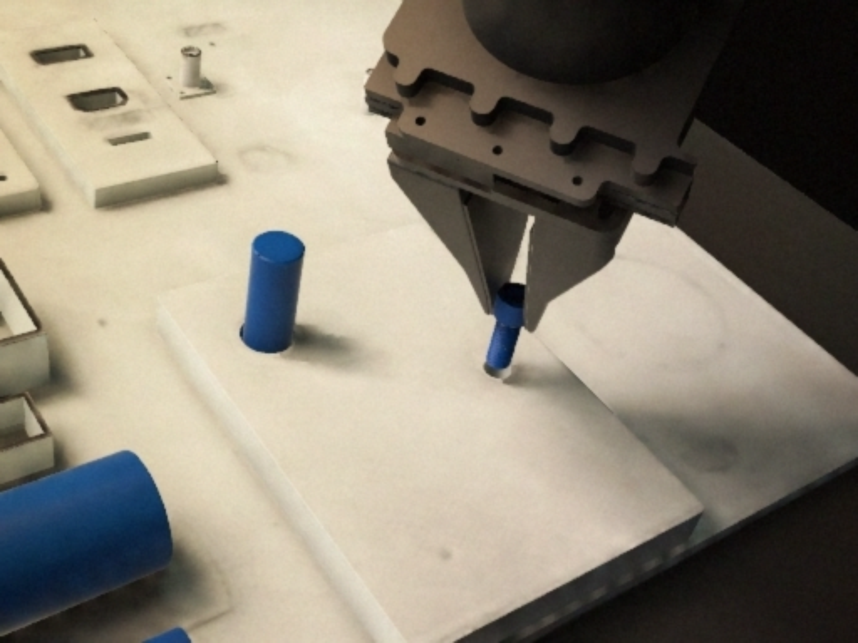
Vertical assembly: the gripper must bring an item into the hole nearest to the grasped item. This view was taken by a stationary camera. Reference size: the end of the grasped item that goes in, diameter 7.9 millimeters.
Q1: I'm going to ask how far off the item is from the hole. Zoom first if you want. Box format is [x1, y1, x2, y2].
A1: [400, 250, 570, 420]
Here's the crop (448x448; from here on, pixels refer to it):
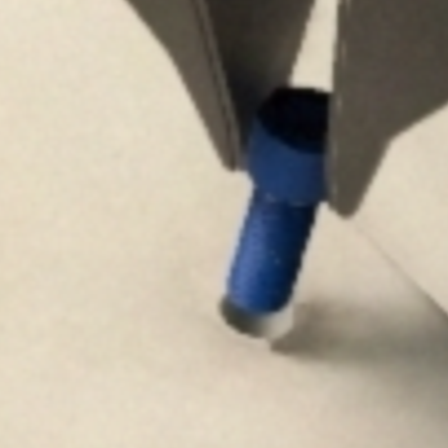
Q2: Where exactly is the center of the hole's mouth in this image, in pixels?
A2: (256, 312)
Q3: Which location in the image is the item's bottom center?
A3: (258, 292)
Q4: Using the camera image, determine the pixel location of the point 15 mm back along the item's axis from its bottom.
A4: (285, 201)
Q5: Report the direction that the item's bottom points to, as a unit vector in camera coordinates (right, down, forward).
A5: [-0.17, 0.74, 0.66]
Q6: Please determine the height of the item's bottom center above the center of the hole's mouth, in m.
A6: 0.0050
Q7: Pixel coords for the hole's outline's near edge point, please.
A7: (249, 335)
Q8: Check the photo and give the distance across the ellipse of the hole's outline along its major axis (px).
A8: 74
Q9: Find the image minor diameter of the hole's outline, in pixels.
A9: 48
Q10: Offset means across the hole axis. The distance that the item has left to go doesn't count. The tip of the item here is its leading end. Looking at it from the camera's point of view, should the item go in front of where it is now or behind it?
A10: behind
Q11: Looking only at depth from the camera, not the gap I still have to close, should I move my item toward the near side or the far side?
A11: Toward the far side.
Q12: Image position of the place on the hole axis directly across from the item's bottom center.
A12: (265, 282)
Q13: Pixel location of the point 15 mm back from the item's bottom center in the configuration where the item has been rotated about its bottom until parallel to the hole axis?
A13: (286, 200)
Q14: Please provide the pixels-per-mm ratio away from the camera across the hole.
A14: 5.4
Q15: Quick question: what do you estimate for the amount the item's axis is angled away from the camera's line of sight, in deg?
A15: 48
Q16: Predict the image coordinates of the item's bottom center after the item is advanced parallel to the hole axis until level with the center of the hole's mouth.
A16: (249, 321)
